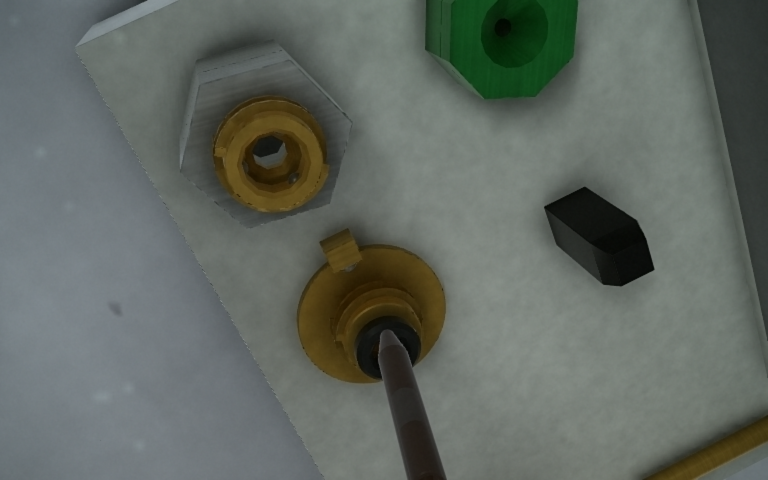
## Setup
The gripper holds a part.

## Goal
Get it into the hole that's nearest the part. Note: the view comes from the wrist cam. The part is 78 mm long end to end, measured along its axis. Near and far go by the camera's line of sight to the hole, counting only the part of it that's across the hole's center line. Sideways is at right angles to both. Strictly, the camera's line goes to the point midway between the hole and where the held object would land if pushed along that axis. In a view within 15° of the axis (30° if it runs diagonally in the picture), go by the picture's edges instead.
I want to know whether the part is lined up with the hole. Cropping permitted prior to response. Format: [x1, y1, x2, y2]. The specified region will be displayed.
[290, 250, 450, 410]
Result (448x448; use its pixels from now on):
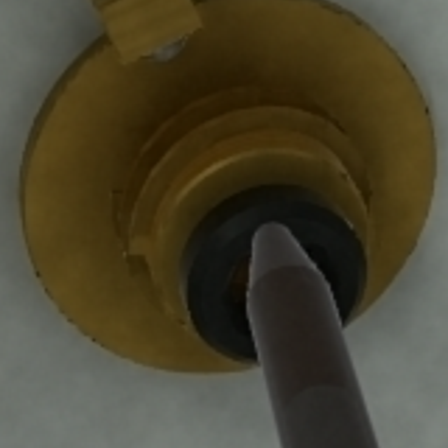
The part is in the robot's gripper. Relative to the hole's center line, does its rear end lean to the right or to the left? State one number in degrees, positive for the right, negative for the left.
-6
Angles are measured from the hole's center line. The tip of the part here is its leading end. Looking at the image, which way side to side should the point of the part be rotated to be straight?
Left
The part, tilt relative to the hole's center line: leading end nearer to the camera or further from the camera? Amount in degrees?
nearer, 1°
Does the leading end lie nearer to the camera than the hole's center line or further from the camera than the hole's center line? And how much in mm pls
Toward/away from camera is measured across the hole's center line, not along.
nearer, 7.1 mm
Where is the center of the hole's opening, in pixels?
(280, 290)
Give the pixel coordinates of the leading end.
(271, 237)
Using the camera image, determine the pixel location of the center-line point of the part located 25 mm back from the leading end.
(315, 396)
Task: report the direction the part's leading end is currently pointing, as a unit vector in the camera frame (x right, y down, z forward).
[-0.14, -0.42, 0.90]
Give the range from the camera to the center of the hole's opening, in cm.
21.3 cm
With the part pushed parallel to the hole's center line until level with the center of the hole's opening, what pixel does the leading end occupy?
(266, 226)
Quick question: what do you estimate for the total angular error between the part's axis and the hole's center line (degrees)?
6°
